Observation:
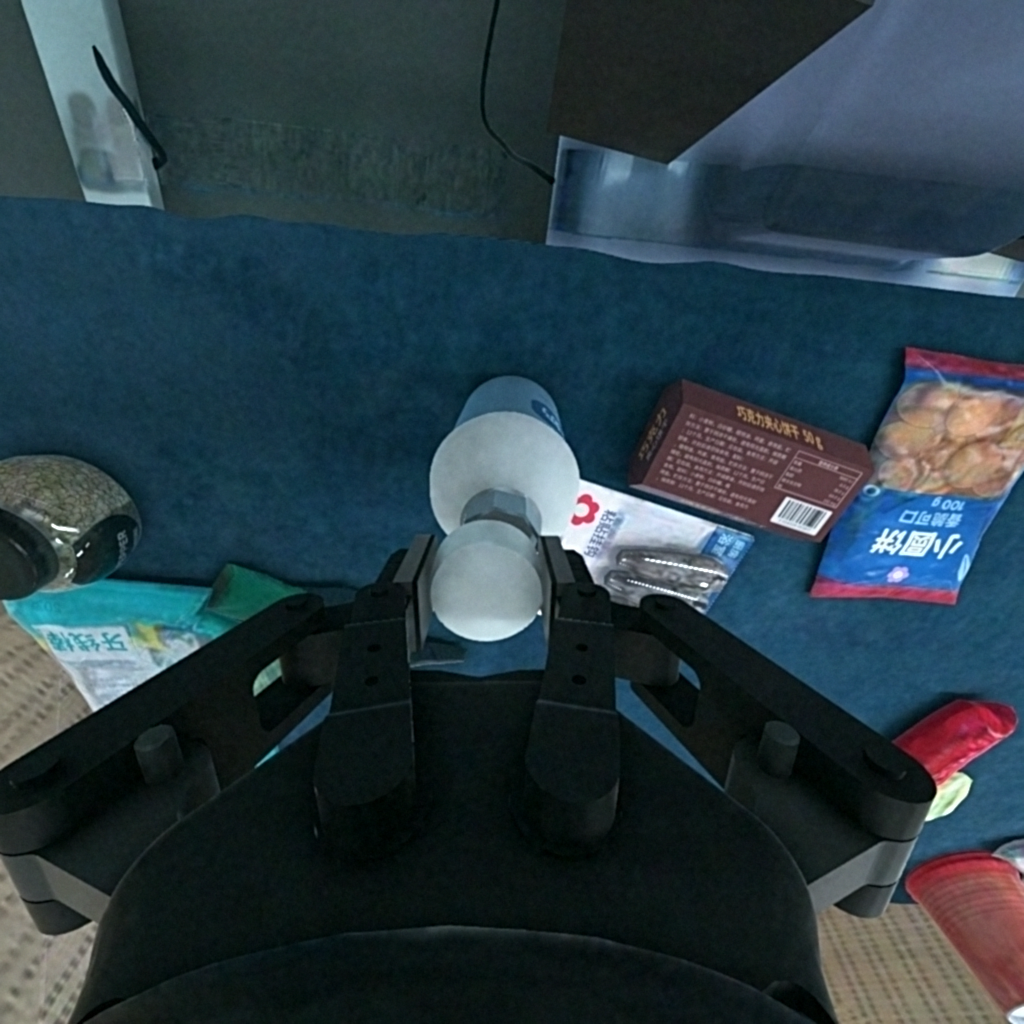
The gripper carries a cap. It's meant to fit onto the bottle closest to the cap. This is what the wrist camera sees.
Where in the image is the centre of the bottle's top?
[499, 544]
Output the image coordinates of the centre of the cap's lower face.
[487, 568]
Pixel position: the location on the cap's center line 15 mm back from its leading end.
[486, 591]
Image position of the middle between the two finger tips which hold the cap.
[487, 567]
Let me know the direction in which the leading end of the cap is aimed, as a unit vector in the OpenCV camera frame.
[-0.04, -0.36, 0.93]
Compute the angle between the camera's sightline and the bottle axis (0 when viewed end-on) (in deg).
32 deg
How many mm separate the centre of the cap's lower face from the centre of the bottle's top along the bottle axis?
10.4 mm
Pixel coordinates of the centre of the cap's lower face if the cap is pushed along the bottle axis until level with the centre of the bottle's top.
[489, 551]
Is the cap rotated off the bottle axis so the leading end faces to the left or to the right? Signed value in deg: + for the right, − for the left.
-3
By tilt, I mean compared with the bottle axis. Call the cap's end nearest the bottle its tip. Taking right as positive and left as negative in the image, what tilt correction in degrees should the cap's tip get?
3°
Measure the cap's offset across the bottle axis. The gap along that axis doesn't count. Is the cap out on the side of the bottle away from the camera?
Yes
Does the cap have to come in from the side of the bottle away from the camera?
Yes
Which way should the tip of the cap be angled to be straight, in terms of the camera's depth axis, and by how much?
Toward the camera, 7°
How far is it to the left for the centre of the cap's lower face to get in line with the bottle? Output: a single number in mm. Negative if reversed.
-3.2
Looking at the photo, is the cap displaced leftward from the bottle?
Yes
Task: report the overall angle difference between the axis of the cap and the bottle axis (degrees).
8 deg
